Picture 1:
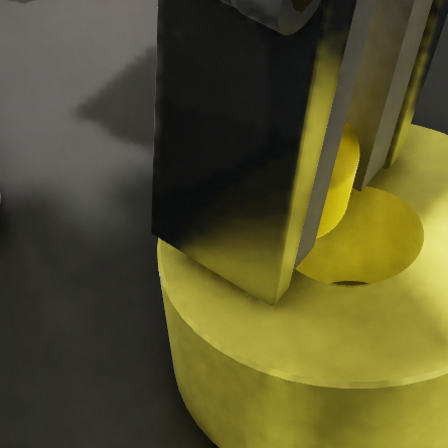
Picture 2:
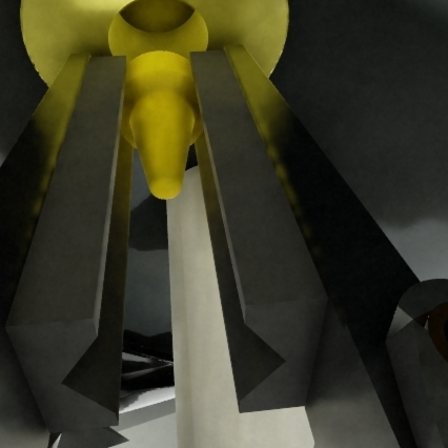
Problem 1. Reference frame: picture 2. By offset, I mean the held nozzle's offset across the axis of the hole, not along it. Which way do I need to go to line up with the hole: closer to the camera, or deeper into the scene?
Closer to the camera.
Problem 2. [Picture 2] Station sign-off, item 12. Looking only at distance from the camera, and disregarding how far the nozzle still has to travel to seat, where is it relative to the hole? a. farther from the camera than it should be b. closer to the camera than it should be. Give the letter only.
a
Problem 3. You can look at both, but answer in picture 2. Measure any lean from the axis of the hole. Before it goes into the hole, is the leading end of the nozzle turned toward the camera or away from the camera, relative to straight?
away
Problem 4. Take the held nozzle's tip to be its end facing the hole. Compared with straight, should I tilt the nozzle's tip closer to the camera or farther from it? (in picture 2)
Closer to the camera.
